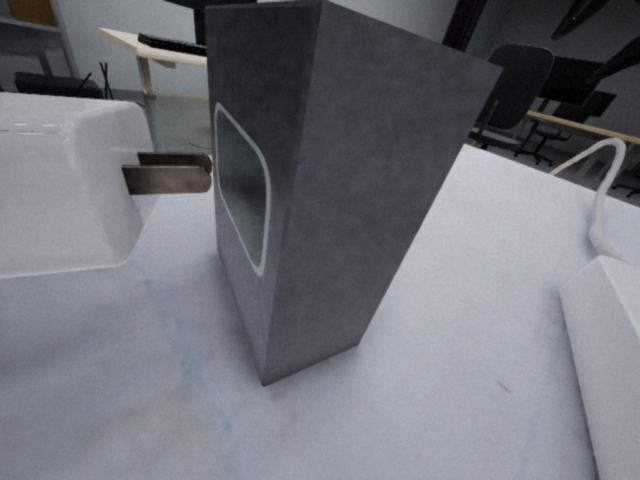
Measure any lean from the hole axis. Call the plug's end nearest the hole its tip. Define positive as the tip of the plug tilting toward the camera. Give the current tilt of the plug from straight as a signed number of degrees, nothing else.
11
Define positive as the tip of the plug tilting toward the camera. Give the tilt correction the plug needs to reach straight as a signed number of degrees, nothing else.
-11
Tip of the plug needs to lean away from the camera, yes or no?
Yes
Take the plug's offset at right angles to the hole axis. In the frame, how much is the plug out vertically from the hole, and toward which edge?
2.7 mm, toward the top edge
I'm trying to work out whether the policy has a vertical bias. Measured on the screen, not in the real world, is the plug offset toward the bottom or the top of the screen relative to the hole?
Top
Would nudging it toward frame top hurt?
Yes
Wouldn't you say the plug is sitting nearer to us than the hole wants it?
Yes
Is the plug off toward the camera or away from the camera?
toward the camera
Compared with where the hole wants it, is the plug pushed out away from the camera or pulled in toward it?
Pulled in
